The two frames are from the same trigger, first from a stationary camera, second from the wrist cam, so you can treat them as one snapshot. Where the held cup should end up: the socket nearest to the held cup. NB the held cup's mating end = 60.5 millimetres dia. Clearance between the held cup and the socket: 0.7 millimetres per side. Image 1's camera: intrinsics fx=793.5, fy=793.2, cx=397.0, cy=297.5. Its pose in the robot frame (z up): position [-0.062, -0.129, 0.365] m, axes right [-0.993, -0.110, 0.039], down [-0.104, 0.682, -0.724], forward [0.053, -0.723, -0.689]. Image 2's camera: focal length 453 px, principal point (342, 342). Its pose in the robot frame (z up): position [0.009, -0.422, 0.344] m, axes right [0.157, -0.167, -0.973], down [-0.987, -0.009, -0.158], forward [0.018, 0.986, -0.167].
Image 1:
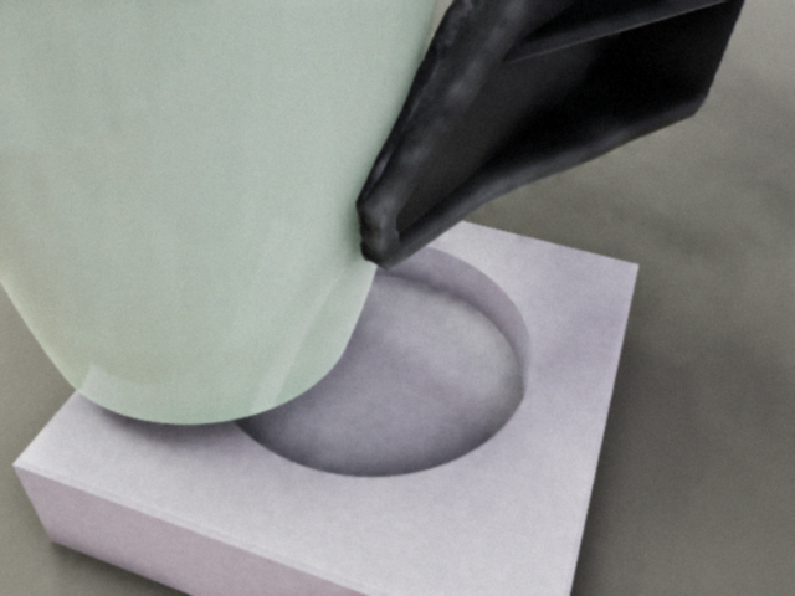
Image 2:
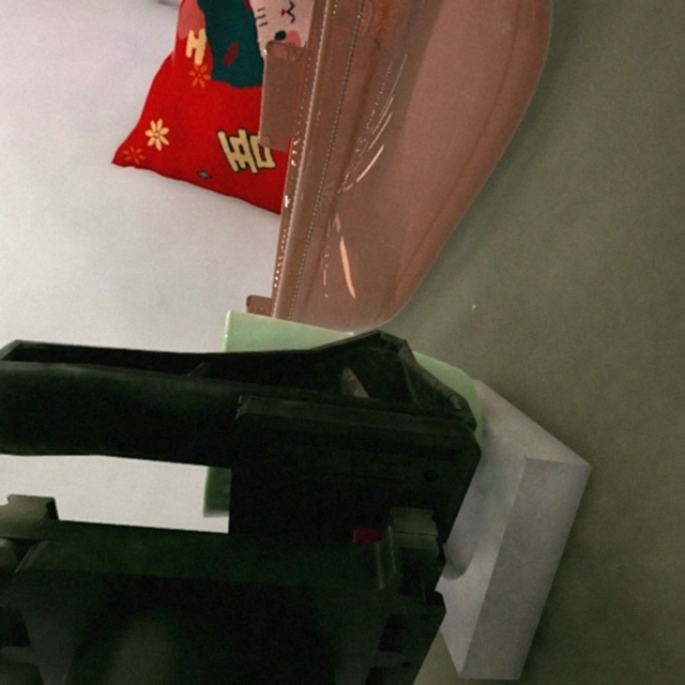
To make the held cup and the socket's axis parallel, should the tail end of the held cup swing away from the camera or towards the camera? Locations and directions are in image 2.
Away
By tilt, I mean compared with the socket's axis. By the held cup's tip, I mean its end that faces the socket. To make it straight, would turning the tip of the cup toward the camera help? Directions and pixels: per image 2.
Yes
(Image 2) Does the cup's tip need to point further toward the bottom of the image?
Yes
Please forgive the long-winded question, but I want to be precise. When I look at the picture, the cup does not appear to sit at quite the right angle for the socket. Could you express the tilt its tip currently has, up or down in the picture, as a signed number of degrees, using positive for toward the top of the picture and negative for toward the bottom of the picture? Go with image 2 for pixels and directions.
+3°
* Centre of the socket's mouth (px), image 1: (371, 340)
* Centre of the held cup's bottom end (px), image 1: (207, 319)
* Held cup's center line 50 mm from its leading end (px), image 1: (182, 68)
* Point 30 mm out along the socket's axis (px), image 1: (374, 216)
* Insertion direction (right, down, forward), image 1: [-0.04, 0.72, 0.69]
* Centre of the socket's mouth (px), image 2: (447, 501)
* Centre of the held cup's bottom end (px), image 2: (450, 429)
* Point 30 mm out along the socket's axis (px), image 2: (382, 494)
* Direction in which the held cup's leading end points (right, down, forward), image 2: [0.96, 0.13, 0.25]
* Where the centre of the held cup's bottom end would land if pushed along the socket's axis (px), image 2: (456, 430)
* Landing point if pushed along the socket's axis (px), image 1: (209, 329)
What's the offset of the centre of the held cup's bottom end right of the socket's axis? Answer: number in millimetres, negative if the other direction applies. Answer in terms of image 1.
-31
